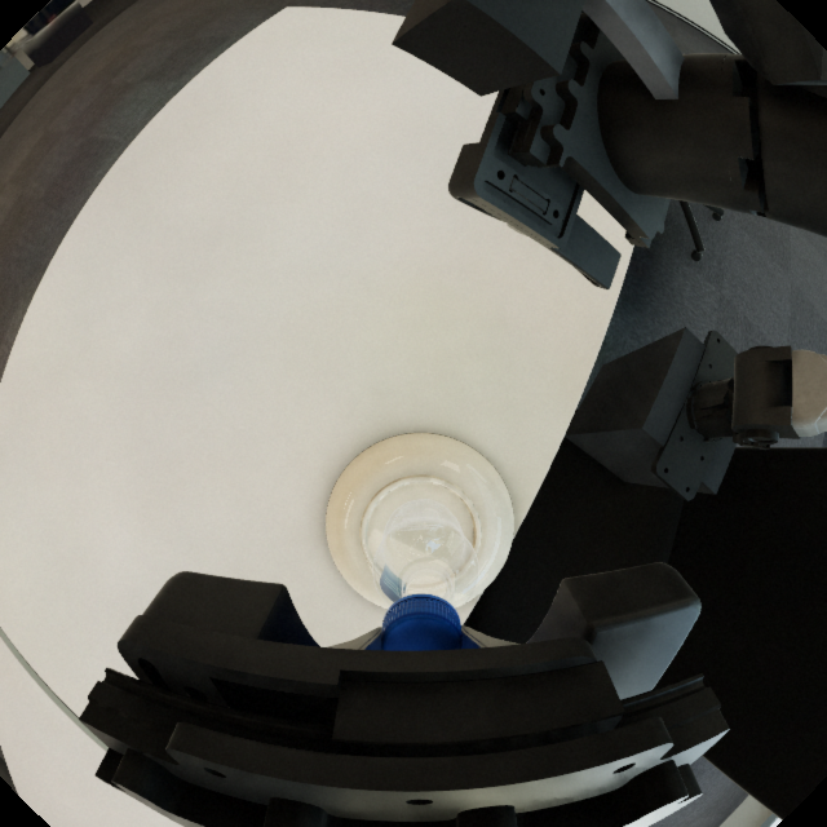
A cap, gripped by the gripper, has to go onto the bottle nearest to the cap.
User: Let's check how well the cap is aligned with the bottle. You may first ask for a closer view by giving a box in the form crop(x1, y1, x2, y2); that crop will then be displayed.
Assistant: crop(360, 540, 490, 670)
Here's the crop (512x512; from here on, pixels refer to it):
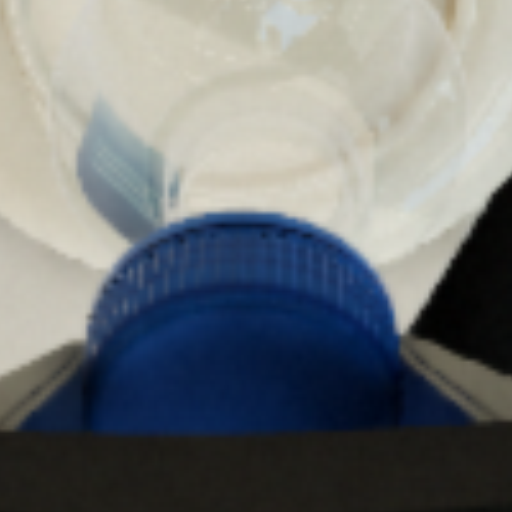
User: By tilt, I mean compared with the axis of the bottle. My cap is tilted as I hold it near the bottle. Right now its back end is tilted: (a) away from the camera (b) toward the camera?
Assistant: a
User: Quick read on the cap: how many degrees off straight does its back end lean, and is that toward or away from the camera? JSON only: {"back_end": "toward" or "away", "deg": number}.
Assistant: {"back_end": "away", "deg": 6.0}
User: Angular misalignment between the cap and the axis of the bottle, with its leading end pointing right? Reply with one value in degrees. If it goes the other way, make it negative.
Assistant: 1.8
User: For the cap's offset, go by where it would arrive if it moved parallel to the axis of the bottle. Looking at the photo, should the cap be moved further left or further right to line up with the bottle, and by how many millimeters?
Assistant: Further right, 3.8 mm
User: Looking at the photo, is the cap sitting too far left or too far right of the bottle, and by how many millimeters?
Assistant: Too far left, 3.8 mm
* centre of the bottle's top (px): (267, 221)
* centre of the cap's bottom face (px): (242, 335)
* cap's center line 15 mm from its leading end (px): (240, 416)
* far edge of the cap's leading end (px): (251, 450)
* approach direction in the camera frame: [0.00, 0.09, 1.00]
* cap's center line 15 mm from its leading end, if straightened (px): (244, 402)
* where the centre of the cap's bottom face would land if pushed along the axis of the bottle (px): (236, 215)
